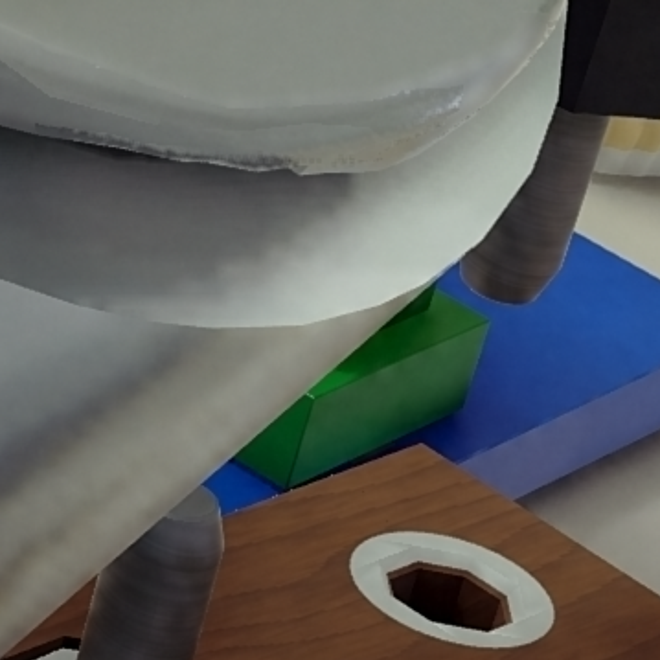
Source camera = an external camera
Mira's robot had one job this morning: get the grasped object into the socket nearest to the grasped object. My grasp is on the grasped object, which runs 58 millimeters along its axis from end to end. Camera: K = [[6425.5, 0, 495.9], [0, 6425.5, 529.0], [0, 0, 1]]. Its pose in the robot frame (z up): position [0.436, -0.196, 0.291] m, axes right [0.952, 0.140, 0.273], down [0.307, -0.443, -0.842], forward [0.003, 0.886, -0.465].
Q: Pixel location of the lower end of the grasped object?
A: (497, 286)

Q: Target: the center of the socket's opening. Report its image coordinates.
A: (452, 589)

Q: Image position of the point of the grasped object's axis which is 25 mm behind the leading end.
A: (575, 50)

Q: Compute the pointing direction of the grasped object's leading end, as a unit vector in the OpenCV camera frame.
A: [-0.28, 0.84, 0.46]

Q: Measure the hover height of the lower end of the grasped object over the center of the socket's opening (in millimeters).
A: 30 mm

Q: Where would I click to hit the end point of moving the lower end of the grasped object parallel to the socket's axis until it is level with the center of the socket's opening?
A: (411, 560)

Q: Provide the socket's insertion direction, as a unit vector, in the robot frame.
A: [0.00, 0.00, -1.00]

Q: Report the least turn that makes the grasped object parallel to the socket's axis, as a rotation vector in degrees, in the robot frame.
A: [0, -1, 0]

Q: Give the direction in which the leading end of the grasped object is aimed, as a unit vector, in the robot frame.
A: [-0.01, -0.01, -1.00]

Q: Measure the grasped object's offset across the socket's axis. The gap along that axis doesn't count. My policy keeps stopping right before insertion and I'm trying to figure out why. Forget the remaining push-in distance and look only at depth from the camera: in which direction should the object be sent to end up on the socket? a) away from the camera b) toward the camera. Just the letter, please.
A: b

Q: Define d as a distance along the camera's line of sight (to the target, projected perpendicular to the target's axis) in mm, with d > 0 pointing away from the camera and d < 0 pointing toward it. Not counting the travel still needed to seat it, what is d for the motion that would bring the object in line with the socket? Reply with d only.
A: -3

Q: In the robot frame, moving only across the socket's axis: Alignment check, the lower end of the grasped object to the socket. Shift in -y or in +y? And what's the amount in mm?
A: -y, 3 mm

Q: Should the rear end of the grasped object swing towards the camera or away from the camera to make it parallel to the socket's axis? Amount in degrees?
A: towards, 0.5°

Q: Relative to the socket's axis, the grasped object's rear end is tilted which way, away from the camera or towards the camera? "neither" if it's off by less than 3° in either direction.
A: neither
